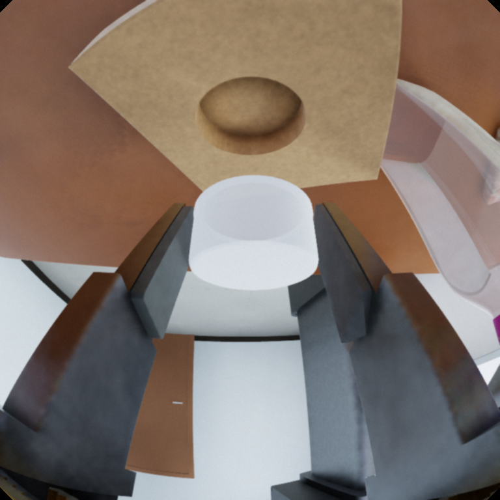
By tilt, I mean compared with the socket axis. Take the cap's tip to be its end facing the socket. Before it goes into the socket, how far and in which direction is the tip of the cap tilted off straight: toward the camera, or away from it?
11° away from the camera

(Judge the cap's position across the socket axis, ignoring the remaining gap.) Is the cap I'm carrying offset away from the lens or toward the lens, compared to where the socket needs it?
It's offset away from the lens.

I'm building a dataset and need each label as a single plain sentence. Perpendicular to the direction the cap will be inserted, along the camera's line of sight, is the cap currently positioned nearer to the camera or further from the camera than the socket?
It is positioned further from the camera.

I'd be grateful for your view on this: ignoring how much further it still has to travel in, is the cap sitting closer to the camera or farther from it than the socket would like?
farther
